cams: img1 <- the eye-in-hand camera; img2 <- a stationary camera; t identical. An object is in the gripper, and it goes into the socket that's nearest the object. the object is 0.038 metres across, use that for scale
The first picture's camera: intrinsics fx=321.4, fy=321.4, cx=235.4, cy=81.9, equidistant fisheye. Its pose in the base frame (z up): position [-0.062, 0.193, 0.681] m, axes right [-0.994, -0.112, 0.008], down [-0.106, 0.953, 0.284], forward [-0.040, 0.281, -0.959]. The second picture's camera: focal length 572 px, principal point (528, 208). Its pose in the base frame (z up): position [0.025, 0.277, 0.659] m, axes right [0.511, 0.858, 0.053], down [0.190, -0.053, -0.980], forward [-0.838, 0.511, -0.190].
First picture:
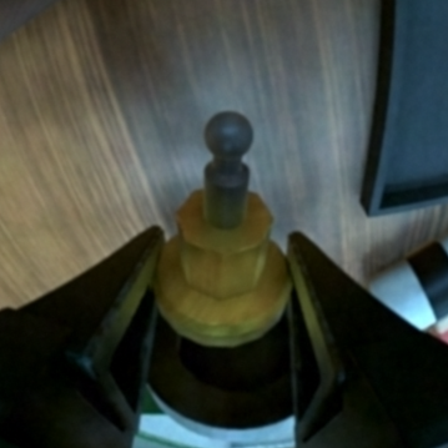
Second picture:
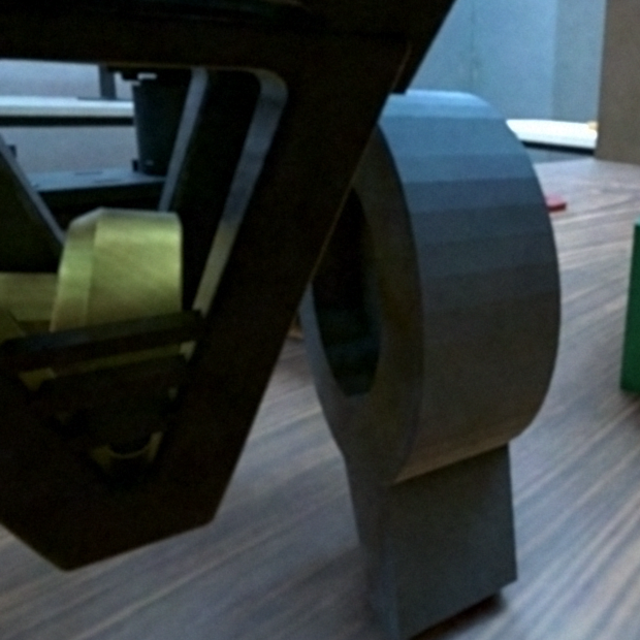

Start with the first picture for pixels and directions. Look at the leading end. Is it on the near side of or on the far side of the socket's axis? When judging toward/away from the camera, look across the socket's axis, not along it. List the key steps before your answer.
The first picture: leading end at (221, 287), socket at (237, 339)
The second picture: leading end at (164, 348), socket at (339, 283)
Let g be the gap along the axis, d the offset away from the first picture's camera, and s the offset to the right in the first picture
s ≈ -5.9 mm
In the first picture it looks 15.5 mm out along the axis: 0.47 g + 0.88 d + 0.05 s = 15.5
In the second picture it looks 24.6 mm out along the axis: 0.96 g + 0.1 d + 0.25 s = 24.6
Solving: g = 26.8 mm, d = 3.6 mm
=> far side

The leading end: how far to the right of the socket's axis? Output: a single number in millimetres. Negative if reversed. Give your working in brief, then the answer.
Leading end at (221, 287), socket at (237, 339)
Gap along the axis ≈ 26.8 mm
Pushed straight in, it lands at (220, 330)
Its miss has a component of 17.3 px left
Scale that way ≈ 2.93 px/mm
Offset = 17.3 / 2.93 = 5.9 mm
=> -5.9

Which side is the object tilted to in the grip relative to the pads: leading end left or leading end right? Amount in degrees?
1 deg left

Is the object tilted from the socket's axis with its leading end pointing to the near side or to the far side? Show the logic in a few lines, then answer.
Leading end at (221, 287)
50 mm back along its center line: (227, 159)
If it were straight, that would be at (225, 139)
The difference has a component of 17.7 px to the near side
At about 2.39 px/mm, that's 17.7 / 2.39 = 7.4 mm
Its tail end leans asin(7.4 / 50) = 9° that way, so its leading end points to the far side
=> far side

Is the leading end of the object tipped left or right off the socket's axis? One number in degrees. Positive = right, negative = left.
-1
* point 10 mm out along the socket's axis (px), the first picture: (238, 326)
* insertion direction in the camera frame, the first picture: [-0.04, 0.96, 0.28]
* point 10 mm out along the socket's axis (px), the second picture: (279, 292)
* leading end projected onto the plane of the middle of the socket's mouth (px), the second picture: (349, 315)

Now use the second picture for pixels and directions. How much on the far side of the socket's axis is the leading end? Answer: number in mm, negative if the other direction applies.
-3.9

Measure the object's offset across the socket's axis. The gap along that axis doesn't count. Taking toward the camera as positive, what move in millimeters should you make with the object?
-3.9 mm

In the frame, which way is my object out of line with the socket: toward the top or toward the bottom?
bottom

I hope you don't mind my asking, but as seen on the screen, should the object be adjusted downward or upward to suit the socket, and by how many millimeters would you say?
Upward, 5.8 mm

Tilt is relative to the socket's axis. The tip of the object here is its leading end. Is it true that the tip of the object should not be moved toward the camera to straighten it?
No

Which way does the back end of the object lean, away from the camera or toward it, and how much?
Toward the camera, 3 degrees.
